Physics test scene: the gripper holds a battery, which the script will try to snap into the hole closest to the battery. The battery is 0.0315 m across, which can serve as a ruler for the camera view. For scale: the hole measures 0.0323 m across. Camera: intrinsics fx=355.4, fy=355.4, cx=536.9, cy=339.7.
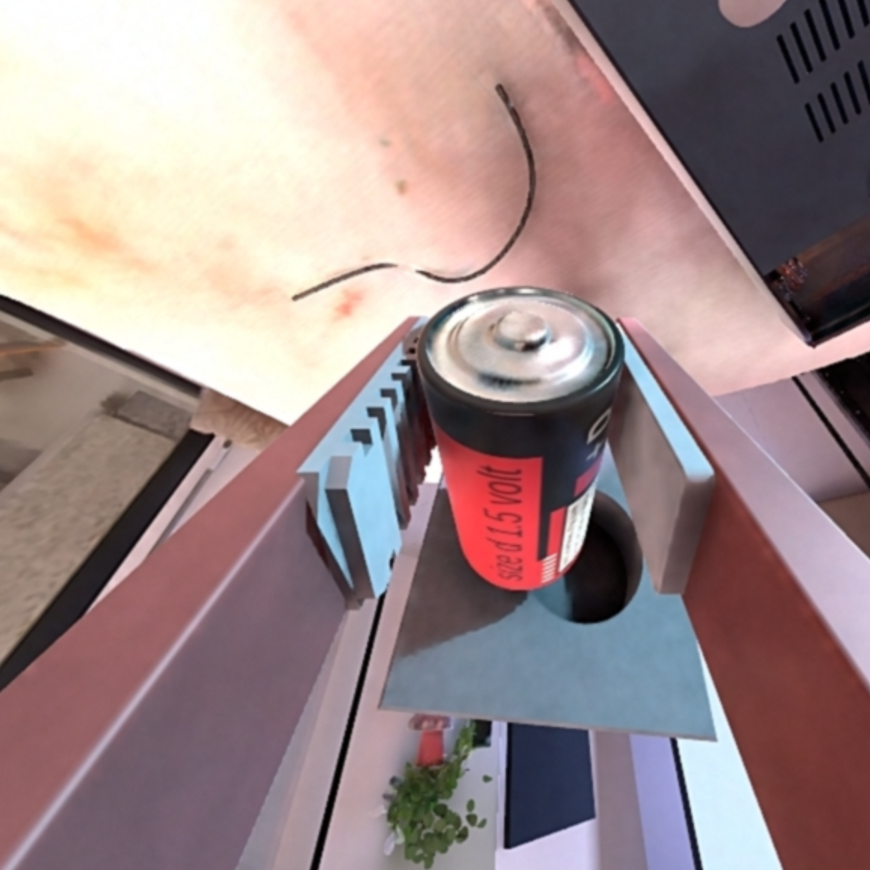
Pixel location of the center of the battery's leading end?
(522, 518)
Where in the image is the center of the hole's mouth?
(580, 546)
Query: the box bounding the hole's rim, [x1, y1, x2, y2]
[519, 485, 642, 623]
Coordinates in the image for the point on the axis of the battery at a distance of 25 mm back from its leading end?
(522, 459)
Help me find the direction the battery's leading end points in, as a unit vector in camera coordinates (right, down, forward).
[-0.02, 0.80, 0.60]
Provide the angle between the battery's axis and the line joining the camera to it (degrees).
26.2°
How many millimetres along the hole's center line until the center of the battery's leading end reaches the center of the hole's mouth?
9 mm
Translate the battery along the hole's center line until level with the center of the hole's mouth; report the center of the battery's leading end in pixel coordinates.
(523, 531)
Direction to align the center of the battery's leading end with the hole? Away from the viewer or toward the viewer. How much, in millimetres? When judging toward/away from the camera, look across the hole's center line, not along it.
toward, 1 mm
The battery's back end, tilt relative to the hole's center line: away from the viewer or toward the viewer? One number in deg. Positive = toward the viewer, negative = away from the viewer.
-6.0
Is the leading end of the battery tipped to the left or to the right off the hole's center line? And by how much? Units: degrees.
left, 0.2°
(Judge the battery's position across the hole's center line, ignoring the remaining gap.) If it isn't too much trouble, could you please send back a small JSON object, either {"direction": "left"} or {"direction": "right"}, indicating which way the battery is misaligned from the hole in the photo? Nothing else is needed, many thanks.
{"direction": "left"}
